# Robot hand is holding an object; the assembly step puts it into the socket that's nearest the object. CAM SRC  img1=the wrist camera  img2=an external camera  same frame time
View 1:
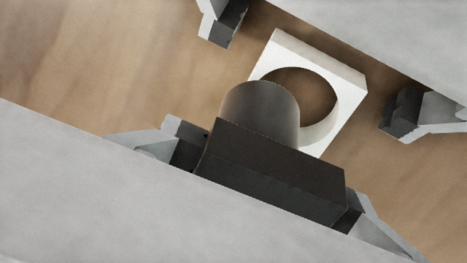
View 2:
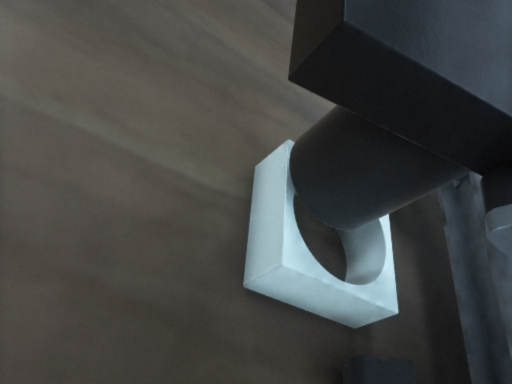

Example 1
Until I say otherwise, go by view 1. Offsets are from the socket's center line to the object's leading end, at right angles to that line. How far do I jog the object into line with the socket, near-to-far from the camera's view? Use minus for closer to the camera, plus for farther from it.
-4 mm

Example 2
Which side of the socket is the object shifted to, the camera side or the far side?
The far side, 4 mm.

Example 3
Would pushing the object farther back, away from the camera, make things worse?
Yes

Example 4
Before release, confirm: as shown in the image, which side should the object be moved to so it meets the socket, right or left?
Right

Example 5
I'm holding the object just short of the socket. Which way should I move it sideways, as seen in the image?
Right.

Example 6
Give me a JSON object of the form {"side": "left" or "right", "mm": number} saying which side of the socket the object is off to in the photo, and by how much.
{"side": "left", "mm": 14}

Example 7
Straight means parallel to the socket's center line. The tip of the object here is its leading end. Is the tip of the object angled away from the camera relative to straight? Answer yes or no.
no

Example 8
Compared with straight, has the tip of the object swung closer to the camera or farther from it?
closer

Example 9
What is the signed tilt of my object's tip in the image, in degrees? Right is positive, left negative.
-5°

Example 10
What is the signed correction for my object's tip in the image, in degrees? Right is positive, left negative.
5°
